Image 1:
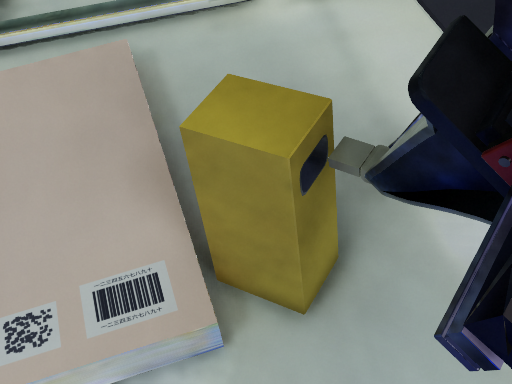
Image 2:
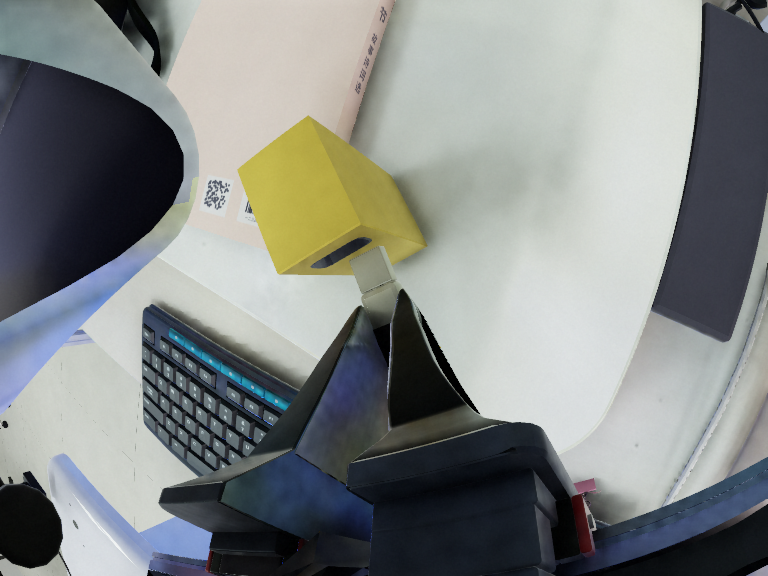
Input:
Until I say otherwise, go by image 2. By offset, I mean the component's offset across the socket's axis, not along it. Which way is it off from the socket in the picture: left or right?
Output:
Right

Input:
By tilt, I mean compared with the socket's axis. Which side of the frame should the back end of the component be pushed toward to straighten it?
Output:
Right

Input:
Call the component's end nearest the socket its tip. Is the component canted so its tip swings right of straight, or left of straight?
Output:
Right

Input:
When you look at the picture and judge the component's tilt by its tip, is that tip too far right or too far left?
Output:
The tip is too far right.

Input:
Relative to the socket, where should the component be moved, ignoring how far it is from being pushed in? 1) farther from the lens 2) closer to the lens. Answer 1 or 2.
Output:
1

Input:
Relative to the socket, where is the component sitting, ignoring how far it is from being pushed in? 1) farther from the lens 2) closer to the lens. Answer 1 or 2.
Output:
2

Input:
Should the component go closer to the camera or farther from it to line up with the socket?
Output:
Farther
